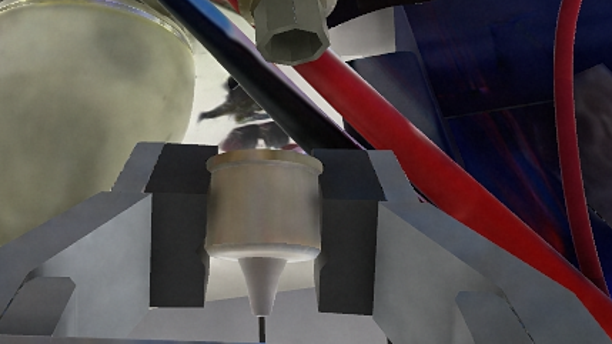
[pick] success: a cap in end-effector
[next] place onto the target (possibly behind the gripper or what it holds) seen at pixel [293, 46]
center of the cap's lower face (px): (264, 166)
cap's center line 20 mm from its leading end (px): (261, 322)
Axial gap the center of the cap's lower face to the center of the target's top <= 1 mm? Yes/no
no
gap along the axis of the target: 1.71 cm
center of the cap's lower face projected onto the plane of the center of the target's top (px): (258, 74)
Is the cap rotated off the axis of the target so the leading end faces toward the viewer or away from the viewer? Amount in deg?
toward, 6°
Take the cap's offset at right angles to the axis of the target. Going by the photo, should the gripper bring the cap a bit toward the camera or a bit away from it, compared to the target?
A bit toward the camera, 8.7 mm.
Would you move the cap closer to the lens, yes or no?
Yes
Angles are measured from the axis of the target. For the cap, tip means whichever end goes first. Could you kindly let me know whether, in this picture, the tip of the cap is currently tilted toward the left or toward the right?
The tip is tilted toward the right.
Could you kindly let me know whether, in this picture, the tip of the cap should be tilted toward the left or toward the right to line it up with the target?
The tip should be tilted toward the left.
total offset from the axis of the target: 1.12 cm
